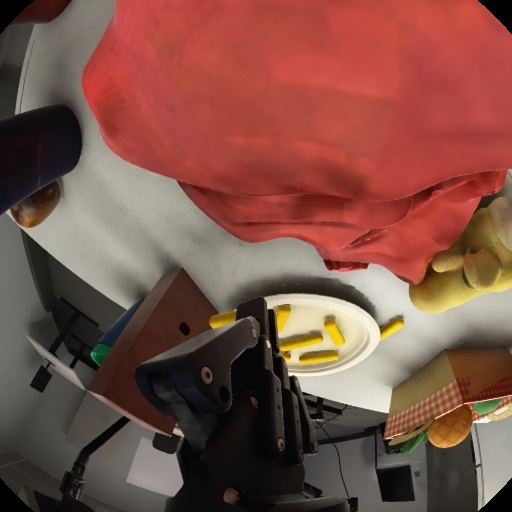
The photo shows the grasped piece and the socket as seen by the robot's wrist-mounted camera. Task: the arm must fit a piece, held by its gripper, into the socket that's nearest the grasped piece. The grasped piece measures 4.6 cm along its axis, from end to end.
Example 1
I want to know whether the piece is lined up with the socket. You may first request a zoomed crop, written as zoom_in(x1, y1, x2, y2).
zoom_in(160, 280, 260, 380)
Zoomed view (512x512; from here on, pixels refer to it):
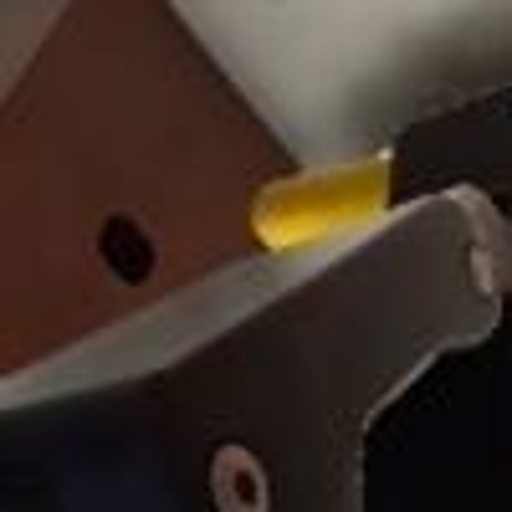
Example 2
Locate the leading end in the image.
[267, 224]
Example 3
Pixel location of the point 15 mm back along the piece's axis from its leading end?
[346, 207]
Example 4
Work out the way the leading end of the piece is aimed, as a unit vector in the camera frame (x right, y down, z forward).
[-0.87, 0.31, 0.37]
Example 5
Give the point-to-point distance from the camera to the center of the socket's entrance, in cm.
21.6 cm
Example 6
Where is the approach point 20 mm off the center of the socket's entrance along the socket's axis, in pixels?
[209, 235]
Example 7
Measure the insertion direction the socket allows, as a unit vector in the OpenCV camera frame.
[-0.86, 0.30, 0.41]
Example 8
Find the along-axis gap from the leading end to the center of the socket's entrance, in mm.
36.4 mm
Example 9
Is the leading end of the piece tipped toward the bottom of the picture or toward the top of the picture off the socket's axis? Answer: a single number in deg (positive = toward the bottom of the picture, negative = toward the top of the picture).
1
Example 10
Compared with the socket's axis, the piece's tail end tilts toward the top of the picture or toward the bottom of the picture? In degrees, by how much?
Up, 1 degree
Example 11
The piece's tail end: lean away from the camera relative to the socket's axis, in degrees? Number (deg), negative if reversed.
2
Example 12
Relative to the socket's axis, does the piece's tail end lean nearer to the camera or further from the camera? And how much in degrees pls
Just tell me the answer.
Further, 2 degrees
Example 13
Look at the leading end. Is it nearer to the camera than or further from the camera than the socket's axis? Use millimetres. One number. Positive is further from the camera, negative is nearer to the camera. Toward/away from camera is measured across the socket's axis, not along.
-4.5
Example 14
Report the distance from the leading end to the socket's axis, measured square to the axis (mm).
4.6 mm
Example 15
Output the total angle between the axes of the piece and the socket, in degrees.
2 degrees
